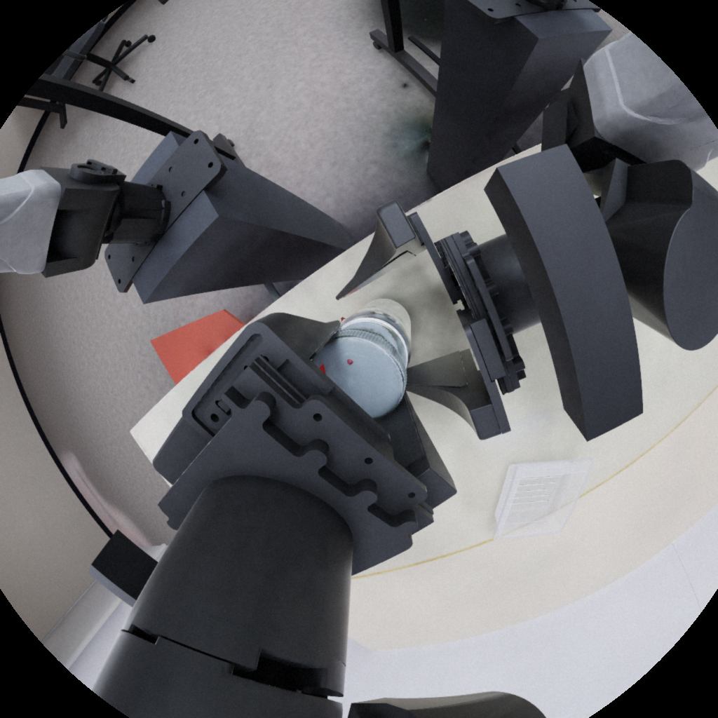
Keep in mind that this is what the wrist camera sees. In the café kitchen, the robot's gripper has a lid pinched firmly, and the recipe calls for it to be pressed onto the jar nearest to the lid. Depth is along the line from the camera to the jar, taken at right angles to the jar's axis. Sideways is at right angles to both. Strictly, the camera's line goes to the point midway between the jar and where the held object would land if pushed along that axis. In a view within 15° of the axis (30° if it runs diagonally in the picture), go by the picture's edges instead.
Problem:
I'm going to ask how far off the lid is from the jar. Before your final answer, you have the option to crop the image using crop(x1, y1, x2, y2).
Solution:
crop(280, 270, 450, 440)
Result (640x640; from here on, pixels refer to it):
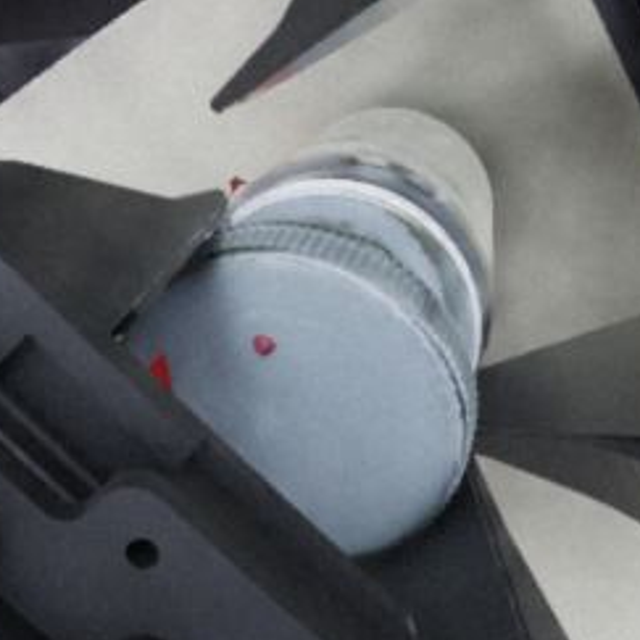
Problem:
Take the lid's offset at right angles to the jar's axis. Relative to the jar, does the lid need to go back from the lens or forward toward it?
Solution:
Forward toward the lens, 6 mm.
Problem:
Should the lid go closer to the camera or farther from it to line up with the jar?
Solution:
Closer
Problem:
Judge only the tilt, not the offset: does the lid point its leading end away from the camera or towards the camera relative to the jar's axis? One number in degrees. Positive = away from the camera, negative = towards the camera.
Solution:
-12
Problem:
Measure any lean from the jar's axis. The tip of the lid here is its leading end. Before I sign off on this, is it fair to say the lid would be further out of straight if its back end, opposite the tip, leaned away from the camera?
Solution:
Yes
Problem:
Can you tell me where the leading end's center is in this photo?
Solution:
[300, 385]
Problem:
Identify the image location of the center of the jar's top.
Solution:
[326, 337]
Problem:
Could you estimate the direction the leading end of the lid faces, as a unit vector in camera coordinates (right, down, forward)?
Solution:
[0.27, -0.45, 0.85]
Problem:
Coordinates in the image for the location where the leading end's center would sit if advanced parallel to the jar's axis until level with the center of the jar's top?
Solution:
[308, 371]
